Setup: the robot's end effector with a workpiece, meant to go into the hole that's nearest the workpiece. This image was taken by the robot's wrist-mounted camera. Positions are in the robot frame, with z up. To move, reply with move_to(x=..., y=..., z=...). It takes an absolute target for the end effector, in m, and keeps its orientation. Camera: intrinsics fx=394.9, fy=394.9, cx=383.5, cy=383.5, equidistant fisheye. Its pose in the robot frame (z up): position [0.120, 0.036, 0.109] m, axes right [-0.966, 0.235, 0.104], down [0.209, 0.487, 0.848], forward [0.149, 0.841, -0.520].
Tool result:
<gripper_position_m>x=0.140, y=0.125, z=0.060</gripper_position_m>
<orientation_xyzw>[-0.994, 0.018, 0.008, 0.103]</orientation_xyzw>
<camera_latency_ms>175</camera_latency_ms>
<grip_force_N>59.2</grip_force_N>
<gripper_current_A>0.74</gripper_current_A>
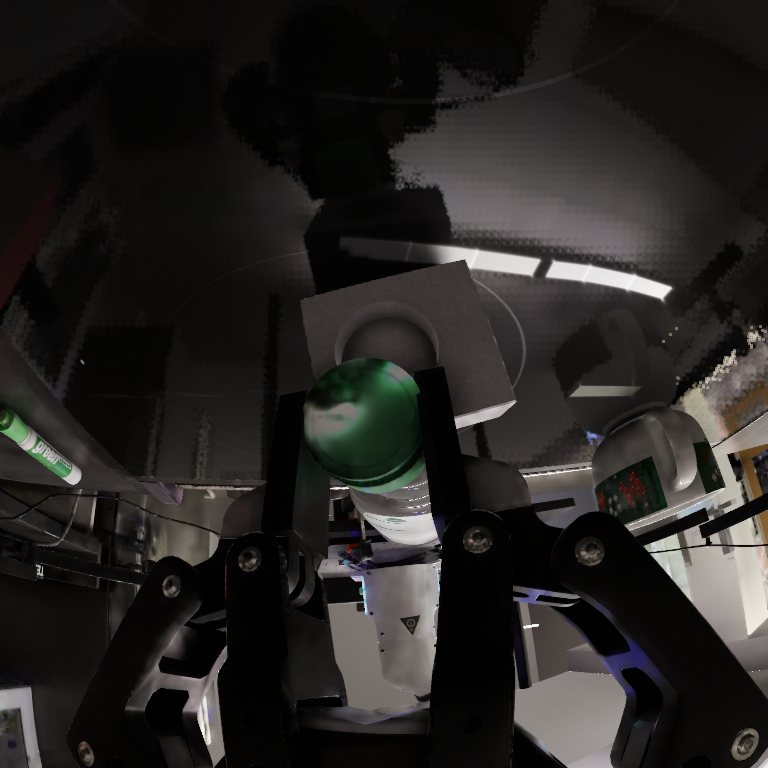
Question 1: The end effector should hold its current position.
move_to(x=0.140, y=0.125, z=0.060)
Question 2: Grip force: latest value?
59.2 N
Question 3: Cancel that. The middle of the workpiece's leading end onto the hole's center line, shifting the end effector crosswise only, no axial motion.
move_to(x=0.133, y=0.119, z=0.034)
